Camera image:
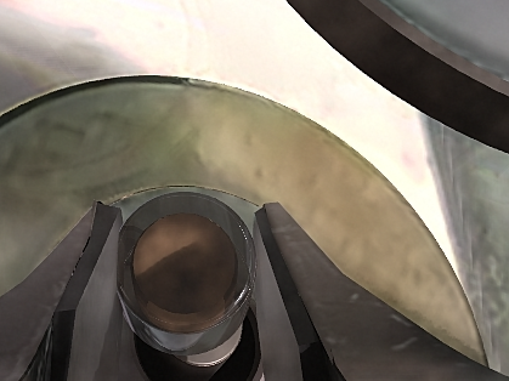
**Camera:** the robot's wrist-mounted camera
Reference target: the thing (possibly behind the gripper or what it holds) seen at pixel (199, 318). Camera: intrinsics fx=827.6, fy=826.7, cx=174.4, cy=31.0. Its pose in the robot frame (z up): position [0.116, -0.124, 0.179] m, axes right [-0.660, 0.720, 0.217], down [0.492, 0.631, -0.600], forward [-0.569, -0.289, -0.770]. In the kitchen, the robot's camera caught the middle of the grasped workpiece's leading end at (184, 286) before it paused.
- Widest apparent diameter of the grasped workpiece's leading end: 134 px
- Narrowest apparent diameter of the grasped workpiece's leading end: 133 px
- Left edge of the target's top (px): (154, 315)
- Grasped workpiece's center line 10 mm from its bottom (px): (184, 269)
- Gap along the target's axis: 17 mm
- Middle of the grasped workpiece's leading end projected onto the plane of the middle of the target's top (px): (166, 316)
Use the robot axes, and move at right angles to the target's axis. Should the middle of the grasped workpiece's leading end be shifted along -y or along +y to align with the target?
+y
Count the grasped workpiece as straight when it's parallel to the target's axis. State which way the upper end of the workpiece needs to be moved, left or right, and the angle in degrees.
Right, 14 degrees
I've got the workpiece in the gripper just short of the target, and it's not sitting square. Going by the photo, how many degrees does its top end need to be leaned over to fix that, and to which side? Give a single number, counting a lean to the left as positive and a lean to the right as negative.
-14°
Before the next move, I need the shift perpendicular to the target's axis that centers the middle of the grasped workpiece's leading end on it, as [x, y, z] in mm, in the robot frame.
[-4.7, 5.1, 0.0]
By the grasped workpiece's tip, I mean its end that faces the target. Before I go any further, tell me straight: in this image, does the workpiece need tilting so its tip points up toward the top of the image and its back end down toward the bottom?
No
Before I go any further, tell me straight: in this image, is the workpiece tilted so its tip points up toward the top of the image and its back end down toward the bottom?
Yes
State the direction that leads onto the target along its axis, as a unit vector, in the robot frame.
[0.00, 0.00, -1.00]
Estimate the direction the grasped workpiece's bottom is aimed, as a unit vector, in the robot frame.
[-0.22, 0.12, -0.97]
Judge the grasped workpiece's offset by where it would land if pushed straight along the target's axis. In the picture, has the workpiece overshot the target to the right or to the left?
It has overshot to the left.
